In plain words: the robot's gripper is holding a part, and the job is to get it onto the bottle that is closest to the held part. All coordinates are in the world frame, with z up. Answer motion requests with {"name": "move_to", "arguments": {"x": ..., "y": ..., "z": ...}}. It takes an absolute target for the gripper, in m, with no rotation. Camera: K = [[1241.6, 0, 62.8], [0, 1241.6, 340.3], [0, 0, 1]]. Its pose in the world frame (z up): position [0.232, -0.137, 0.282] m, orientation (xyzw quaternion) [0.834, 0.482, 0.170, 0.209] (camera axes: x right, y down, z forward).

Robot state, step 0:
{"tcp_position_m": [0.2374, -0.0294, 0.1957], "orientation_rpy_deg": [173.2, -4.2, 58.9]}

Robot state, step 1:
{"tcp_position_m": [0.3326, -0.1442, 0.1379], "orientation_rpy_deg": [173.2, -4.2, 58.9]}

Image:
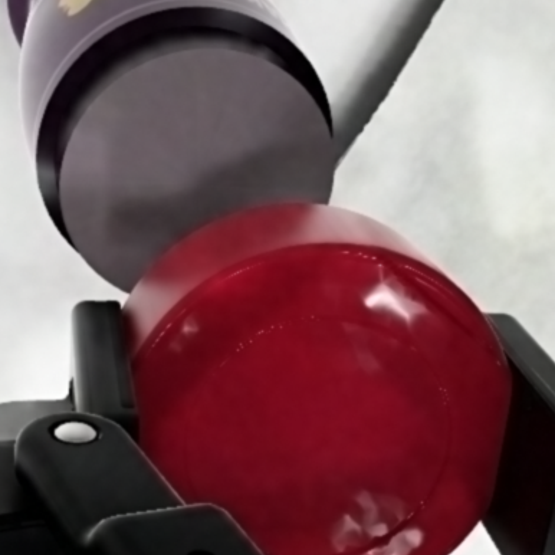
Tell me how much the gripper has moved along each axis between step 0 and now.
[0.0952, -0.1148, -0.0578]
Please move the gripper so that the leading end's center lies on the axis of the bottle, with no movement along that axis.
{"name": "move_to", "arguments": {"x": 0.3153, "y": -0.1432, "z": 0.1379}}
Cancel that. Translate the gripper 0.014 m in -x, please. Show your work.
Now at [0.3326, -0.1442, 0.1379]
Move by [-0.0140, 0.0000, 0.0000]
x: 0.3326 - 0.0140 = 0.3186
y: -0.1442 + 0.0000 = -0.1442
z: 0.1379 + 0.0000 = 0.1379
Answer: {"name": "move_to", "arguments": {"x": 0.3186, "y": -0.1442, "z": 0.1379}}
